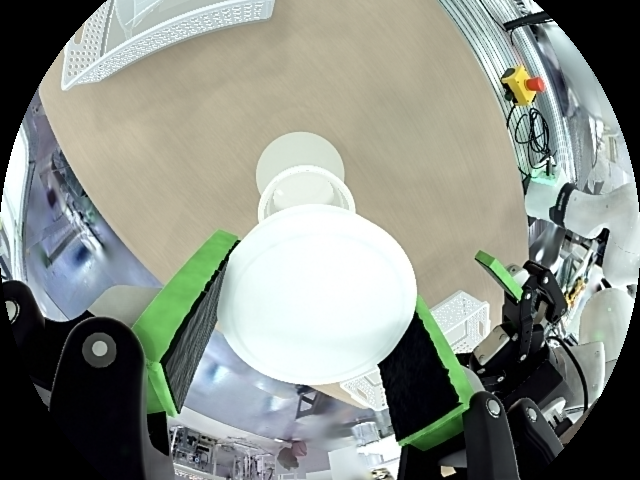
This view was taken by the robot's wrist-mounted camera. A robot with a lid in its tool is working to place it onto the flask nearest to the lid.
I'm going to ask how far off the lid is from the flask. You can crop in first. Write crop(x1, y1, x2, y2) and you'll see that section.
crop(180, 70, 480, 370)
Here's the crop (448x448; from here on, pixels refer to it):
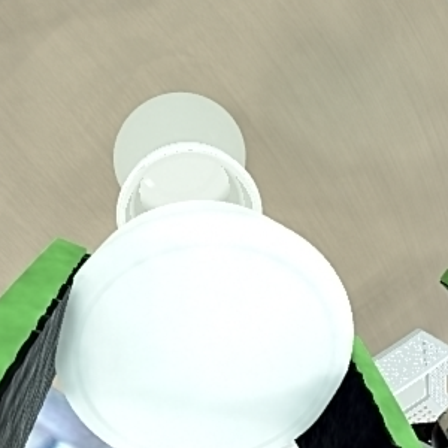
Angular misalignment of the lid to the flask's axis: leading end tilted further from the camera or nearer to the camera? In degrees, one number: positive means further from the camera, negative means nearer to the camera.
9
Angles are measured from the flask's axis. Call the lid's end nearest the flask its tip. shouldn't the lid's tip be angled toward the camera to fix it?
yes
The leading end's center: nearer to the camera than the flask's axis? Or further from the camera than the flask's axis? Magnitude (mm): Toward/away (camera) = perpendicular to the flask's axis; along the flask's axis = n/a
Further, 10 mm
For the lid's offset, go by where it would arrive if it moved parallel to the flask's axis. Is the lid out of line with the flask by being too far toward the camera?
No
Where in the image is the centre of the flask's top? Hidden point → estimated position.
(189, 222)
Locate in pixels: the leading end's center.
(200, 326)
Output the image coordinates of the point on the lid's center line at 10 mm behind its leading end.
(204, 350)
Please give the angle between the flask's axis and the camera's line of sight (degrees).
19 degrees
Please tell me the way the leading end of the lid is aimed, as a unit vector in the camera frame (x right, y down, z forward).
[-0.10, -0.25, 0.96]
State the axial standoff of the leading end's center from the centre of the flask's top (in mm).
40 mm
